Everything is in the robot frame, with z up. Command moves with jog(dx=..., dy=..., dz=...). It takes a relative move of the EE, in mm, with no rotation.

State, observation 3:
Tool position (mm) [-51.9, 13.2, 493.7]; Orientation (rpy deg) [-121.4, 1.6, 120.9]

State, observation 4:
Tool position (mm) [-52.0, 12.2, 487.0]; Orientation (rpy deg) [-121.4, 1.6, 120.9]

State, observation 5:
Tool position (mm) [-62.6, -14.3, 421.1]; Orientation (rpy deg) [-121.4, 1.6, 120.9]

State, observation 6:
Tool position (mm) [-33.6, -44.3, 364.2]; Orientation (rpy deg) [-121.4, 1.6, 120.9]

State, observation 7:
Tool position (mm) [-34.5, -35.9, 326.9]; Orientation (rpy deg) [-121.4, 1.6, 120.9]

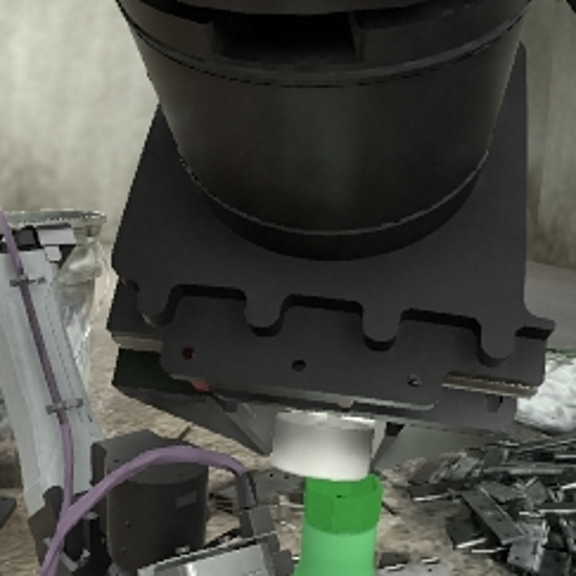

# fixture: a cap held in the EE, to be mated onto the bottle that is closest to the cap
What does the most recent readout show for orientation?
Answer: [-121.4, 1.6, 120.9]

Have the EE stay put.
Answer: jog(dx=0.0, dy=0.0, dz=0.0)
